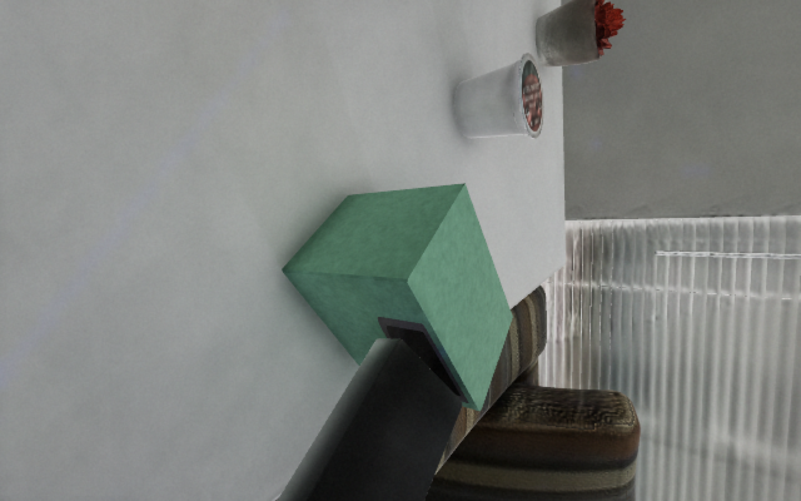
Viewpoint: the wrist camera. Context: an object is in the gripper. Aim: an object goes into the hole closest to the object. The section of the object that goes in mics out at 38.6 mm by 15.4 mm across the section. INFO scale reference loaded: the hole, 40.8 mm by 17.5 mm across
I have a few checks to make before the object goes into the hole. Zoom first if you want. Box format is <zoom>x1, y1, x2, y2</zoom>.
<zoom>290, 201, 590, 501</zoom>
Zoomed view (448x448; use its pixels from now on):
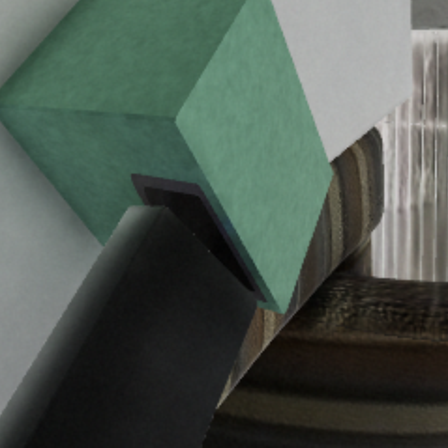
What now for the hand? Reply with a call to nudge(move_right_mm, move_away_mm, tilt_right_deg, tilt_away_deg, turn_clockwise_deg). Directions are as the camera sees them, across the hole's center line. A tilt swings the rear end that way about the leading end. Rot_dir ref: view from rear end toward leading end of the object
nudge(-0.1, -0.2, 1, -2, 16)
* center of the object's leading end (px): (193, 252)
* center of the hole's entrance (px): (198, 241)
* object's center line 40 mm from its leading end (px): (106, 423)
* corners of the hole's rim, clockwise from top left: (136, 184), (198, 195), (256, 292), (198, 276)
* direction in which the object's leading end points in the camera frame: [0.47, -0.69, 0.55]
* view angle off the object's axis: 70 degrees
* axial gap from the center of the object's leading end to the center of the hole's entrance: 3.2 mm
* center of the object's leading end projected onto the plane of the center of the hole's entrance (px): (199, 241)
